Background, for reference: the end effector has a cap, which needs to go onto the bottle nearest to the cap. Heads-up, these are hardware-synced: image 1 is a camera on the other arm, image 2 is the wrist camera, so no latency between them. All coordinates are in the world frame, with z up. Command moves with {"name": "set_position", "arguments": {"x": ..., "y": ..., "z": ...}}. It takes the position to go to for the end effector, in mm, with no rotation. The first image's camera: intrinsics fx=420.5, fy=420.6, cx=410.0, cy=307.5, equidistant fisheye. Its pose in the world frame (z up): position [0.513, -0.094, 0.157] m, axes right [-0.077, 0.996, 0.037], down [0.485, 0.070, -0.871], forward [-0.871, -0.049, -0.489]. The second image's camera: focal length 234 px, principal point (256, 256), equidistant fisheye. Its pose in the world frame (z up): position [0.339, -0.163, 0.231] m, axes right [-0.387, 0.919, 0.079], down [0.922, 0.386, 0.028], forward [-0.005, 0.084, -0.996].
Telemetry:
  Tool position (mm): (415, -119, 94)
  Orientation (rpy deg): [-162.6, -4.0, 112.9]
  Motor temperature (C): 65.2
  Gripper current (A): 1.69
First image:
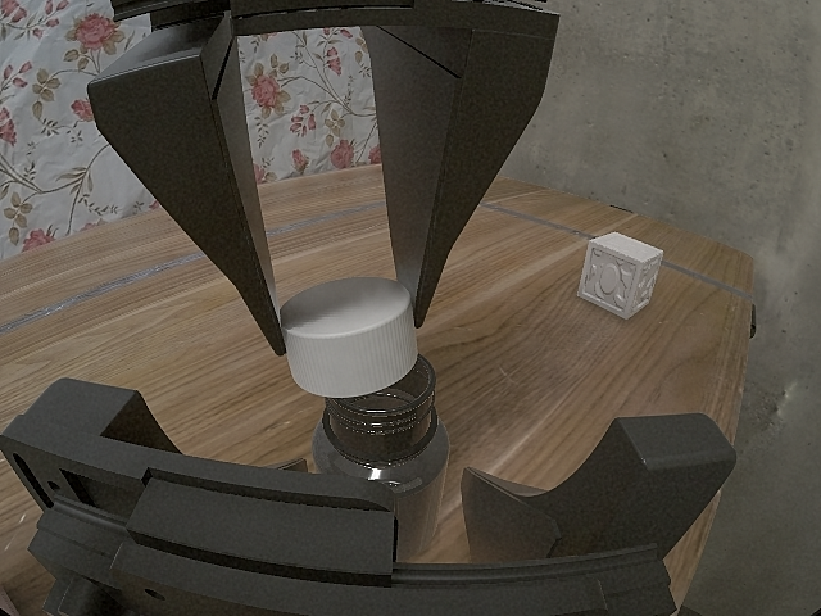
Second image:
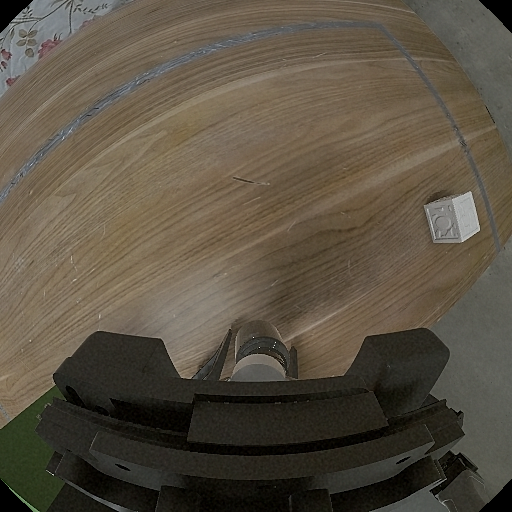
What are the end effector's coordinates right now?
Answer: (415, -119, 94)
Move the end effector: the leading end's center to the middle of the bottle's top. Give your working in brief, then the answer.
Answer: Now at (415, -119, 94)
Move by (1, 8, -4)
x: 415 + 1 = 416
y: -119 + 8 = -111
z: 94 - 4 = 90
So: {"name": "set_position", "arguments": {"x": 416, "y": -111, "z": 90}}
